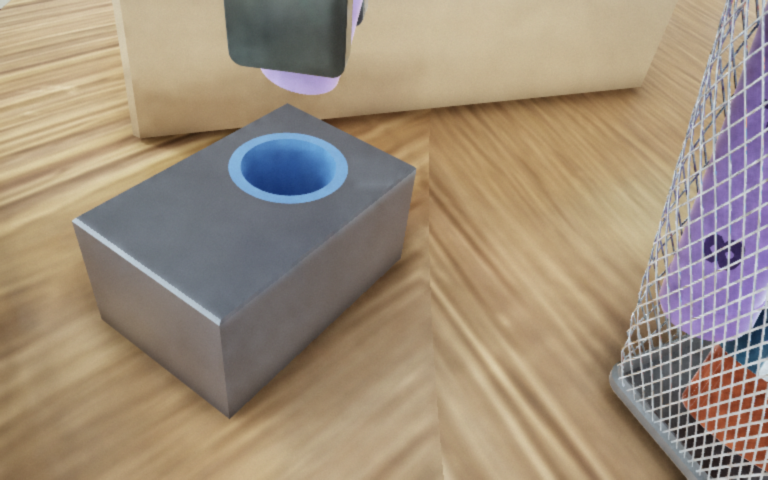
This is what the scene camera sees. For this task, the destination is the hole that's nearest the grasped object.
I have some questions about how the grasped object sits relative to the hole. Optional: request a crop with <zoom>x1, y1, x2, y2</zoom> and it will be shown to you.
<zoom>170, 30, 400, 260</zoom>
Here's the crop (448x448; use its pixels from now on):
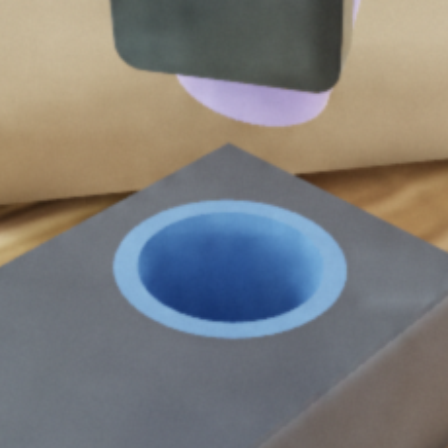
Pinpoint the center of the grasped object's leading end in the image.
(251, 82)
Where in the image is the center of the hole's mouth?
(231, 264)
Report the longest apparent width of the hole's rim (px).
187
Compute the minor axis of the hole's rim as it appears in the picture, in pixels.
110
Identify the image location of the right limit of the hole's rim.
(324, 267)
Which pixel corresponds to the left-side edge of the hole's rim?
(137, 261)
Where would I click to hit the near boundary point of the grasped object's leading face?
(250, 126)
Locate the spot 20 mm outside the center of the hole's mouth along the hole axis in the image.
(232, 116)
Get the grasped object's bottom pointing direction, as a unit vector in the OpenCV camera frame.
[-0.29, 0.68, 0.68]
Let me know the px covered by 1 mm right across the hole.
8.4
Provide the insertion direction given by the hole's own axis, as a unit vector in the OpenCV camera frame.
[-0.11, 0.73, 0.67]
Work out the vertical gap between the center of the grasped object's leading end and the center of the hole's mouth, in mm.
24.4
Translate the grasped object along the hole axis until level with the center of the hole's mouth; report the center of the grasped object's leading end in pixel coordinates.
(248, 266)
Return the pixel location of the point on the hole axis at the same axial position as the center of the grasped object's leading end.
(233, 79)
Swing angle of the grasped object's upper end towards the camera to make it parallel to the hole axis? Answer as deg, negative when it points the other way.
-3
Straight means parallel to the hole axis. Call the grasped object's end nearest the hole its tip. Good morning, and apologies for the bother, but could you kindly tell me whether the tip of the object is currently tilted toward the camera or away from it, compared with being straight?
Away
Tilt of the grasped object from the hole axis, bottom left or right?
Left
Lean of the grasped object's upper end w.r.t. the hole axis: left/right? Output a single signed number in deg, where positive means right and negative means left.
10
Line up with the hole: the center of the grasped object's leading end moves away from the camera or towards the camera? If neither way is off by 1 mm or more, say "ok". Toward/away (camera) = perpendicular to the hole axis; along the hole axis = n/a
ok
